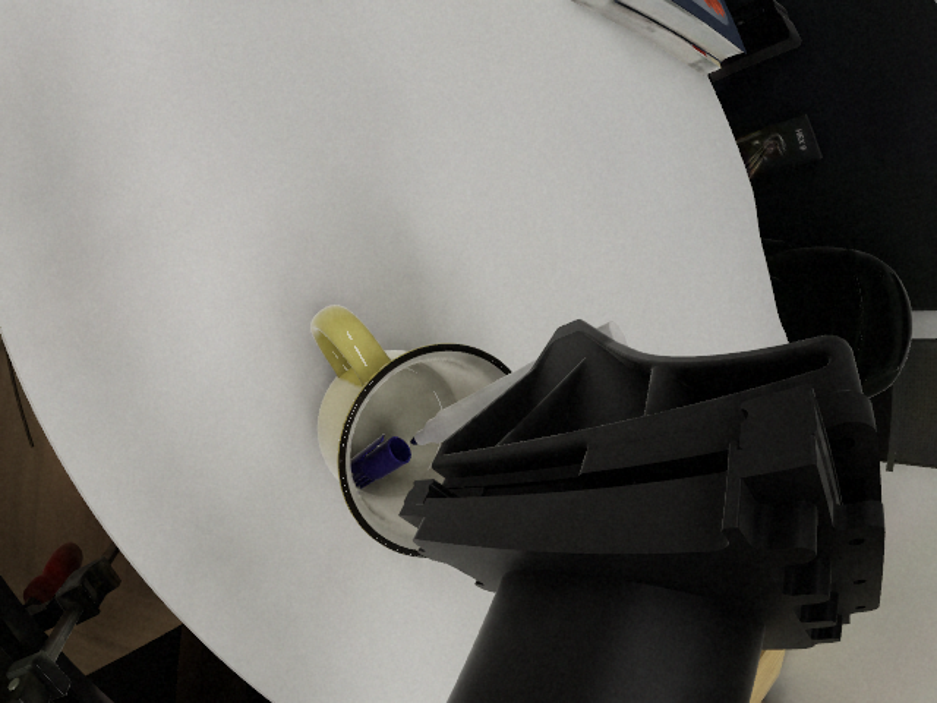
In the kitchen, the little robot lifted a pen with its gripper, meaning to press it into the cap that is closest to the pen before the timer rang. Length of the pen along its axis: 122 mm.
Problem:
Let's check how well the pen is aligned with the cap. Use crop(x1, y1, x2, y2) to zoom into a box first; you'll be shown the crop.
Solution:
crop(320, 370, 470, 520)
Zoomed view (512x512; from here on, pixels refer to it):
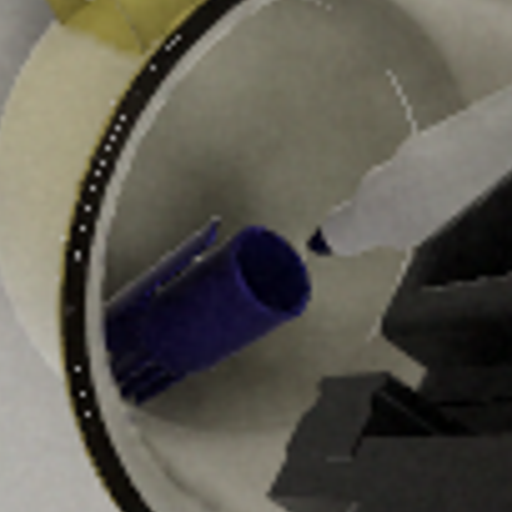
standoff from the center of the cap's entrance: 5.4 mm
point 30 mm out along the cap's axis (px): (405, 182)
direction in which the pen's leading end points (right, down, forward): [-0.69, 0.44, 0.58]
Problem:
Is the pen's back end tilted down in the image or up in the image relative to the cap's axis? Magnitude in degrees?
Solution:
5° down
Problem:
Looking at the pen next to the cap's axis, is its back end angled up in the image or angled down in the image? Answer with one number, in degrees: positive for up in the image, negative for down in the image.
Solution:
-5
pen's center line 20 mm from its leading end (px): (394, 207)
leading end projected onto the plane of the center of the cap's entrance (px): (288, 262)
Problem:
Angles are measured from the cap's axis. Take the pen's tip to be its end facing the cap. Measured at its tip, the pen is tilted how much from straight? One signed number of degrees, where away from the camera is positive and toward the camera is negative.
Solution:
+9°
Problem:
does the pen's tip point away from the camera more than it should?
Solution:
yes
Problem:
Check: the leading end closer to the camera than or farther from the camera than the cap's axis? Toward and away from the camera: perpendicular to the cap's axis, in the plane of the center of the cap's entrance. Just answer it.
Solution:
farther
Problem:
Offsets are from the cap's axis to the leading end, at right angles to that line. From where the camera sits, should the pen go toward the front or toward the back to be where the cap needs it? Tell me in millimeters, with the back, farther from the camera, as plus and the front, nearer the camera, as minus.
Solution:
-4.4 mm
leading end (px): (310, 248)
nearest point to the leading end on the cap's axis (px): (294, 256)
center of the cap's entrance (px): (272, 271)
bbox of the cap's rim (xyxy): [237, 232, 305, 311]
